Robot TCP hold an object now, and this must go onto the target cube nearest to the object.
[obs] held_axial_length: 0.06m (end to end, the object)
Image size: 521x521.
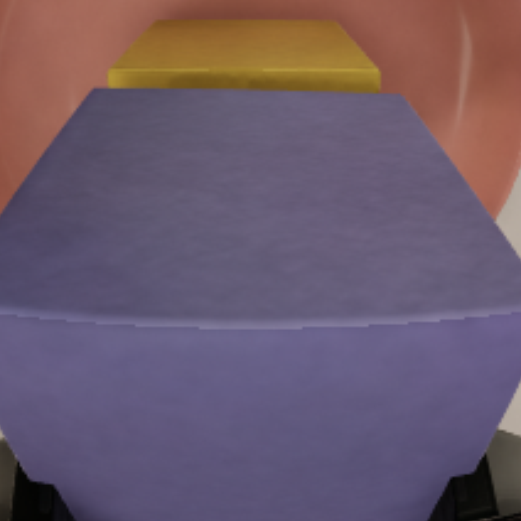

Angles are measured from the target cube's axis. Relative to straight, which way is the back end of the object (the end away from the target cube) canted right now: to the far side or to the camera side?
Far side
